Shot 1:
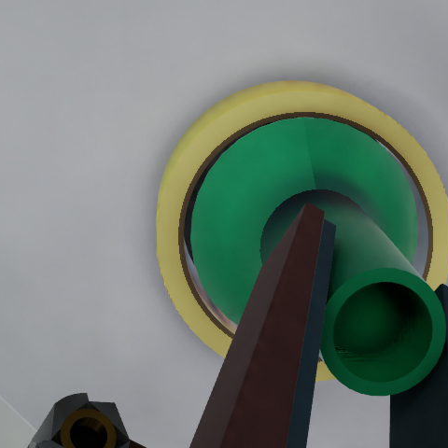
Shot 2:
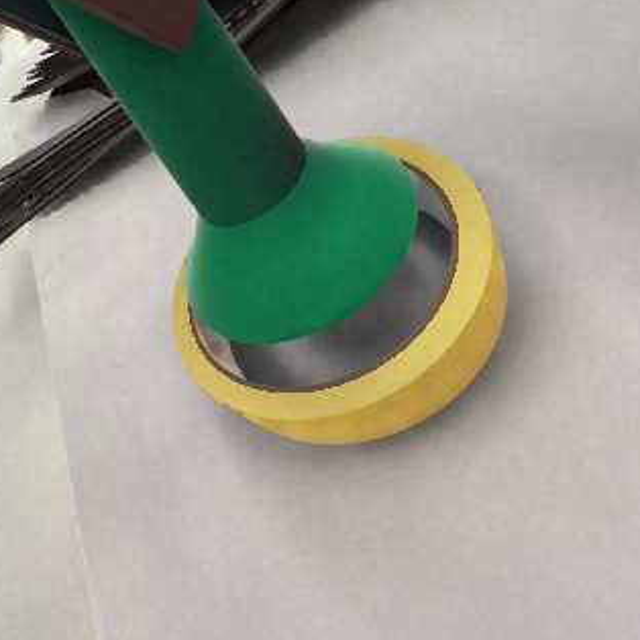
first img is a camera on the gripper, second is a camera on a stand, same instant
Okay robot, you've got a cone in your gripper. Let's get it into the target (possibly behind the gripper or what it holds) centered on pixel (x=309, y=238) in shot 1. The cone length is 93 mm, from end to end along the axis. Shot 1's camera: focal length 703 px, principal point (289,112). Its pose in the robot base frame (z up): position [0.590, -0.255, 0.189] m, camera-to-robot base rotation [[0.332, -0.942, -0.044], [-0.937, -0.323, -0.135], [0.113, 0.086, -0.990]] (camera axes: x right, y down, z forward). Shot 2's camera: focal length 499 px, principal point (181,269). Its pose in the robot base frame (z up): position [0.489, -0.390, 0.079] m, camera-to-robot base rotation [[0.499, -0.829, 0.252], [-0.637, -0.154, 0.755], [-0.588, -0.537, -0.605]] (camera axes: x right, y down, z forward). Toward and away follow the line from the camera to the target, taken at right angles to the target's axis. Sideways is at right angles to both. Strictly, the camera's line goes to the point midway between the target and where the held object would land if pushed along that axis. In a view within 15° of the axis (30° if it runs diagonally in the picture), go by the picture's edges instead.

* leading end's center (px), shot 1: (305,230)
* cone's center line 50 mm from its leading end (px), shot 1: (335,274)
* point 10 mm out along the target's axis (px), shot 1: (314,246)
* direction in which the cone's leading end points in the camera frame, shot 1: [-0.12, -0.04, 0.99]
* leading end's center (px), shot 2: (289,236)
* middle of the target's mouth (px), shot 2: (303,258)
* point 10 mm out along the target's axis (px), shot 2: (287,238)
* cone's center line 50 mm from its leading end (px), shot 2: (192,102)
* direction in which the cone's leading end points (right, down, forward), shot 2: [0.57, 0.57, 0.59]
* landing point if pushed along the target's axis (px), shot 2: (298,248)
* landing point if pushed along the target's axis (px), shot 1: (302,225)
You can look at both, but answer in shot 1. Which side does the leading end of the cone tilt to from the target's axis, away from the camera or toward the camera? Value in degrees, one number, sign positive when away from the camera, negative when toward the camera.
2.0
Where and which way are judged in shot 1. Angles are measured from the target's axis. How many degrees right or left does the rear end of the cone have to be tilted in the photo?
1.6° left.
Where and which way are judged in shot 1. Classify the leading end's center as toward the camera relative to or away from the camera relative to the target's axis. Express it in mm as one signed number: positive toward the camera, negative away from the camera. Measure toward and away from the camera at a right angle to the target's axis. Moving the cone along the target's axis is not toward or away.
4.6
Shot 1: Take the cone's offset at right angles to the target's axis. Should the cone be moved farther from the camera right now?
Yes
